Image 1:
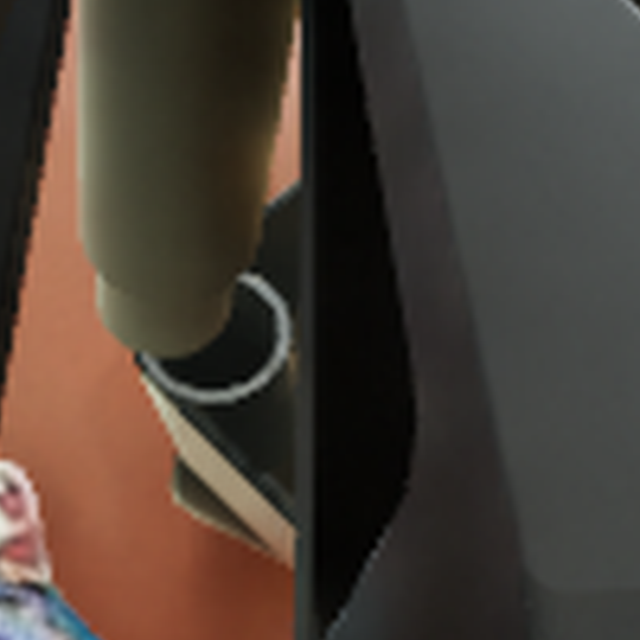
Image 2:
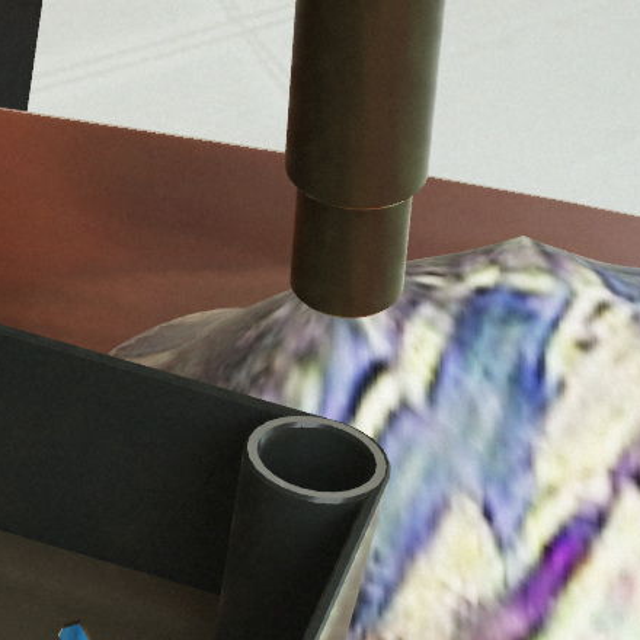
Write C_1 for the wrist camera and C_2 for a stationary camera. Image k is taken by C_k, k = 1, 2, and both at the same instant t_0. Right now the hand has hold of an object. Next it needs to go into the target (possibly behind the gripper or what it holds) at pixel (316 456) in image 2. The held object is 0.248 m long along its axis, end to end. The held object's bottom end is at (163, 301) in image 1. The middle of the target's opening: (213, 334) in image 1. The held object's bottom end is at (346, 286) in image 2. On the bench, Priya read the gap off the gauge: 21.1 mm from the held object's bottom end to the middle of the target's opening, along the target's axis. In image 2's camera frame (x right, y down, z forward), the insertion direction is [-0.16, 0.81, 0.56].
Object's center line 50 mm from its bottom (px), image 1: (185, 45)
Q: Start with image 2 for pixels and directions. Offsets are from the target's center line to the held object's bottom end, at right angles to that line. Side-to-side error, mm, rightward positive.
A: -1 mm
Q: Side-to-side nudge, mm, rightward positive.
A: 1 mm
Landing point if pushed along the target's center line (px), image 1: (184, 371)
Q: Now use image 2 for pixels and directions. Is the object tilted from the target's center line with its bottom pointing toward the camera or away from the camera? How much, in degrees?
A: Away, 6 deg
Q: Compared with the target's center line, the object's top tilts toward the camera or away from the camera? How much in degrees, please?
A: Toward, 6 deg
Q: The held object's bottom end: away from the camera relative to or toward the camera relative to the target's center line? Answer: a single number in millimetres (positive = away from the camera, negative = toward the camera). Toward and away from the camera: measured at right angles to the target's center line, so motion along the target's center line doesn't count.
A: +6
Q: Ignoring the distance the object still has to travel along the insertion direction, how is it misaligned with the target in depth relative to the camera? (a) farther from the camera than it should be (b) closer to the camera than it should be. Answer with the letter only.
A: a
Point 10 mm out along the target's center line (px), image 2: (331, 389)
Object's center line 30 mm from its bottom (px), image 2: (364, 75)
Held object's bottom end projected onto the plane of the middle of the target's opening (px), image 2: (316, 430)
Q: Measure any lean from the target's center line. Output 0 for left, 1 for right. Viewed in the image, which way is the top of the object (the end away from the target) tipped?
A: 0
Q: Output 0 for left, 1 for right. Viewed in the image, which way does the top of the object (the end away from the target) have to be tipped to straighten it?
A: 1
